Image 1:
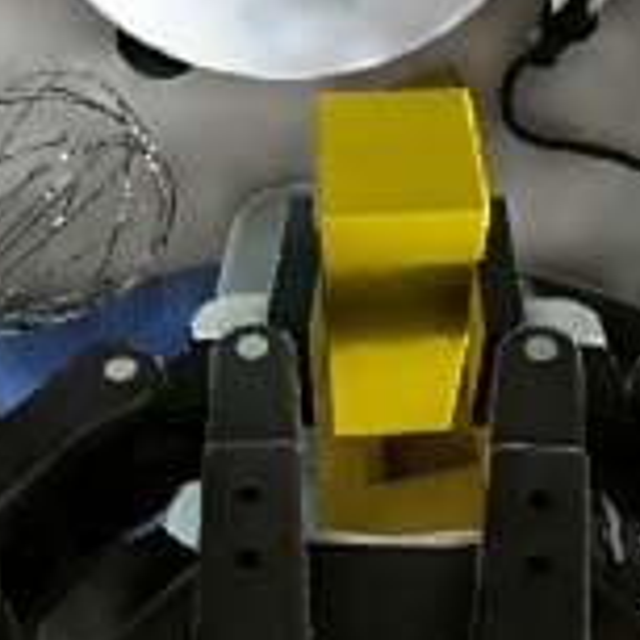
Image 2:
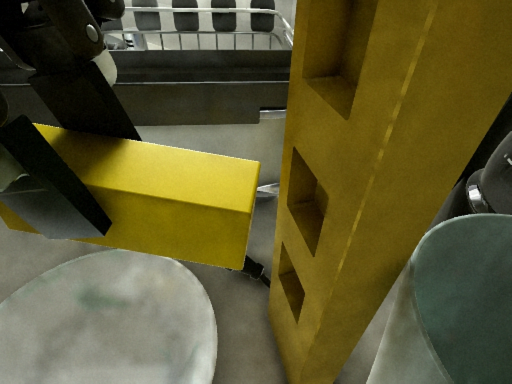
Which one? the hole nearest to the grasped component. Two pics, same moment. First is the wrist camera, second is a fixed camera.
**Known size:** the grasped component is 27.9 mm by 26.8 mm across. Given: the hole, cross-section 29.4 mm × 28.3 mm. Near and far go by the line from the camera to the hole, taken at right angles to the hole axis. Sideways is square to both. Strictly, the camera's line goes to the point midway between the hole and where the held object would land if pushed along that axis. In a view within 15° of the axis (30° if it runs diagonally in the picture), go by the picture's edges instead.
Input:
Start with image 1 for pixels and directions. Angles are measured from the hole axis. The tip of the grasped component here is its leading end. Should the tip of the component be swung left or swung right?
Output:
It should be swung right.
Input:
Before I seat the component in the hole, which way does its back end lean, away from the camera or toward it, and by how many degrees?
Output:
Toward the camera, by 16.5 degrees.
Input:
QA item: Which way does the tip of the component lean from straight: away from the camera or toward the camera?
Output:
The tip leans 16.5° away from the camera.
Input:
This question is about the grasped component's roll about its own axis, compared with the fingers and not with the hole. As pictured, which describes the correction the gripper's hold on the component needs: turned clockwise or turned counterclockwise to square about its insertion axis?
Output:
It needs to be turned clockwise.
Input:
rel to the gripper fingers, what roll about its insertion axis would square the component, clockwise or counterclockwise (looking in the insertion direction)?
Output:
clockwise
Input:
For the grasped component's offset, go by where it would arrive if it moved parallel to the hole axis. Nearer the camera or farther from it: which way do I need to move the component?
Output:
Nearer the camera.
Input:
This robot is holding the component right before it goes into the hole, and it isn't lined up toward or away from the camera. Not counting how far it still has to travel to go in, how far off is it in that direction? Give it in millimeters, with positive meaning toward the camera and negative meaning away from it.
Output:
-2 mm
